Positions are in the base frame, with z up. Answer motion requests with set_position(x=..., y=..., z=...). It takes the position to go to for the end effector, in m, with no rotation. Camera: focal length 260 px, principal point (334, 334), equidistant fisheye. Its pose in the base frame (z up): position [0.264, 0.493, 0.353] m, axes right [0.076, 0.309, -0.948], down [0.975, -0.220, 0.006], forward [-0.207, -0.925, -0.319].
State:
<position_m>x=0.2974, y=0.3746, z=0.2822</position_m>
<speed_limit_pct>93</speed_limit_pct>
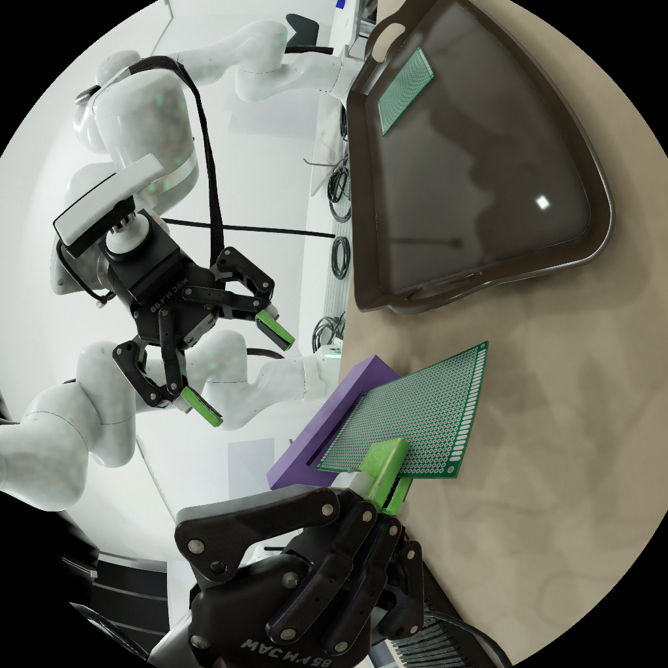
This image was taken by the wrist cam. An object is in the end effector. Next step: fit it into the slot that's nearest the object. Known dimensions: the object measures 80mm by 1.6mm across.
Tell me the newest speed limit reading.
93%

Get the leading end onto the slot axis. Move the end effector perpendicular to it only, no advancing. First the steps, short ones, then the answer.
Now at x=0.2974, y=0.3746, z=0.2822
Move by x=0.0000, y=0.0000, z=-0.0001
x: 0.2974 + 0.0000 = 0.2974
y: 0.3746 + 0.0000 = 0.3746
z: 0.2822 - 0.0001 = 0.2821
So: set_position(x=0.2974, y=0.3746, z=0.2821)
